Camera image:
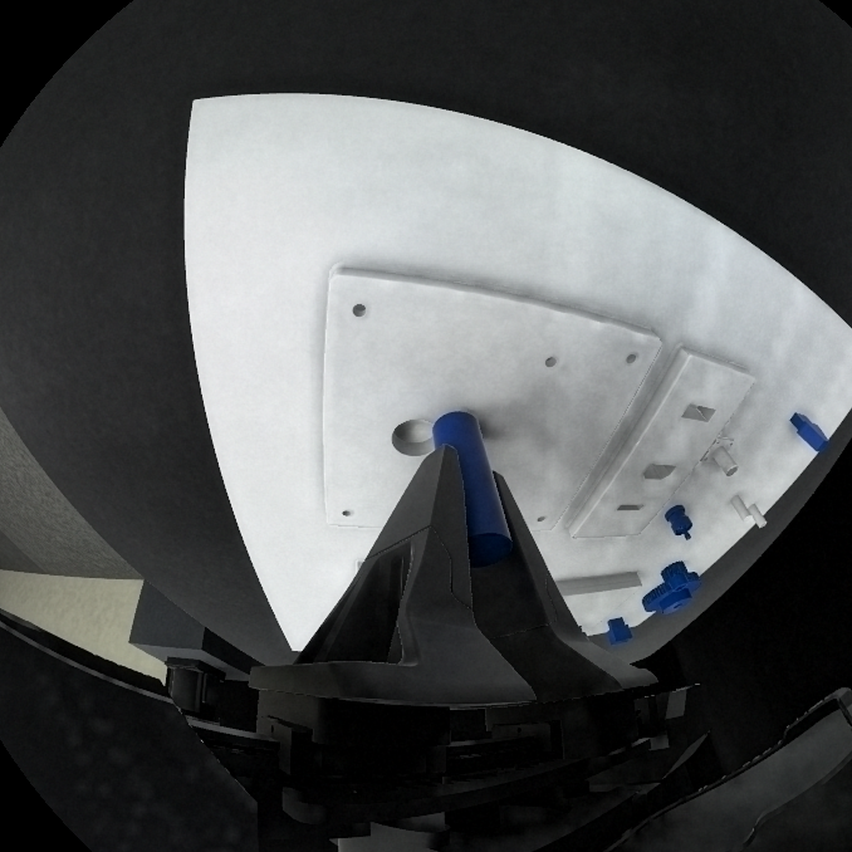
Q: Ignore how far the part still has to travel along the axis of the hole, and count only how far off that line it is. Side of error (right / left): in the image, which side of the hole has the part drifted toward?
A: Right
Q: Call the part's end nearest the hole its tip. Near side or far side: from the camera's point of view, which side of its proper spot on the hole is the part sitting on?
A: Near side
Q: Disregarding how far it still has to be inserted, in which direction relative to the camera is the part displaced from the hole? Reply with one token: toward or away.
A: toward
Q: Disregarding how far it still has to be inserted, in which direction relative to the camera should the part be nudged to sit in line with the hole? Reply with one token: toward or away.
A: away
